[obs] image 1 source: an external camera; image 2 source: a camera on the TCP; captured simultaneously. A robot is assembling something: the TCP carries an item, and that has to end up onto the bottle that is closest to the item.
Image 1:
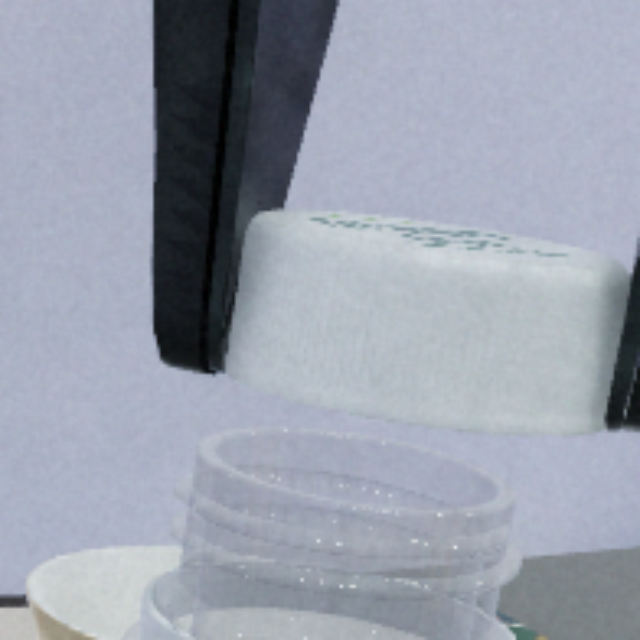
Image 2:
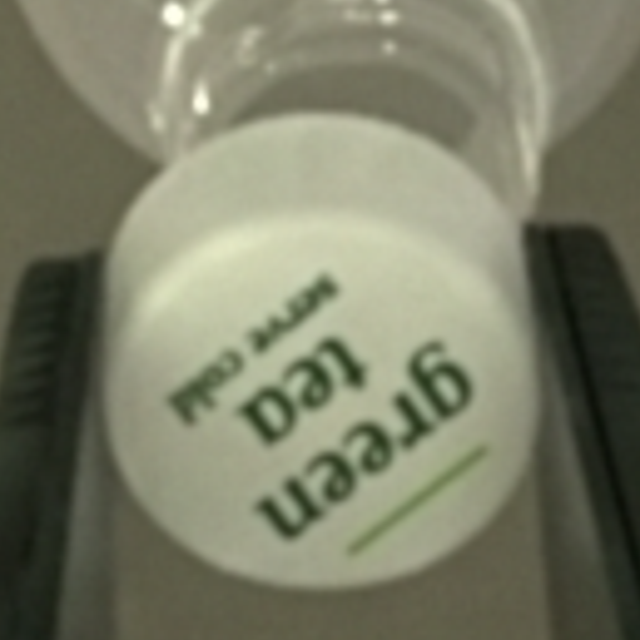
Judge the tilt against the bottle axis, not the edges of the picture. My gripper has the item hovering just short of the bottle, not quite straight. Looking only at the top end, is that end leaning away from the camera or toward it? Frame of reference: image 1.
Away from the camera.
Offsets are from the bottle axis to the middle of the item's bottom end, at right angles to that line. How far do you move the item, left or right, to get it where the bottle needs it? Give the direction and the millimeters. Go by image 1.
4 mm left
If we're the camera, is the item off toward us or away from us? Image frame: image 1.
away from us
